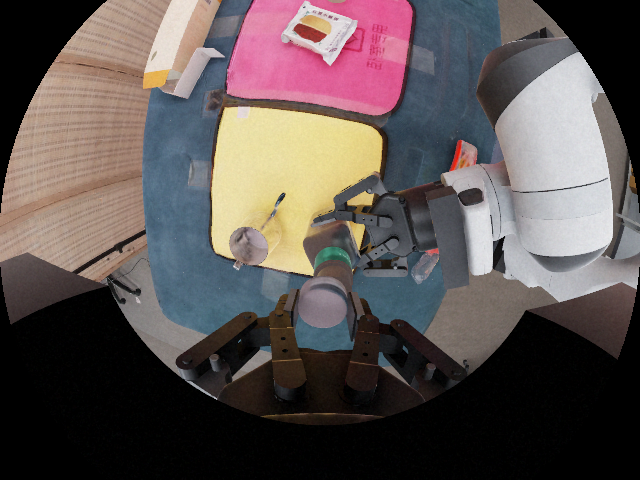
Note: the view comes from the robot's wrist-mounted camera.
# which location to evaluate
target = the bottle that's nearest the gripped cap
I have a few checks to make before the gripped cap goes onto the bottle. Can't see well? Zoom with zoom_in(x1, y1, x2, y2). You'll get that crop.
zoom_in(270, 240, 370, 340)
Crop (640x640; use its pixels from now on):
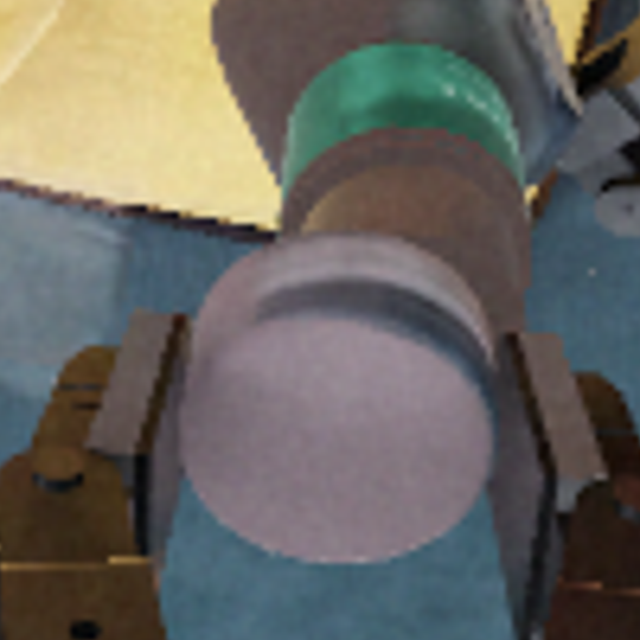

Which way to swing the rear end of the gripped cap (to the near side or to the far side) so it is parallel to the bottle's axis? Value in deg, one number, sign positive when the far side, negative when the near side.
1

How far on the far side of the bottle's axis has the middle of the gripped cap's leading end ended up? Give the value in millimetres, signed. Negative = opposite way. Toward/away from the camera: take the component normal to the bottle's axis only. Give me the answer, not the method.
1.2

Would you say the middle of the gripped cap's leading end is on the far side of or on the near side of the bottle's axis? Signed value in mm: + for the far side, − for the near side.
1.2

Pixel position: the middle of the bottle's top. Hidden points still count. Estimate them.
(408, 336)

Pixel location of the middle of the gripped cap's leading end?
(341, 357)

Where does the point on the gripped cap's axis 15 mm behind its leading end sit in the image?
(339, 426)

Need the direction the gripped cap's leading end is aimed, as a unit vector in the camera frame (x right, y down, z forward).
[0.03, -0.34, 0.94]

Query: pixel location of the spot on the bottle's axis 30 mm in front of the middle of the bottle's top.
(411, 484)

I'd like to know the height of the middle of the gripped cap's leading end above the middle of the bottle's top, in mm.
3.3 mm

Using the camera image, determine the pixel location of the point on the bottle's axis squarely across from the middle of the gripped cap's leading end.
(409, 350)

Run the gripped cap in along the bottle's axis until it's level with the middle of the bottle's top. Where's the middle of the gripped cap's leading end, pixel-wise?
(341, 342)
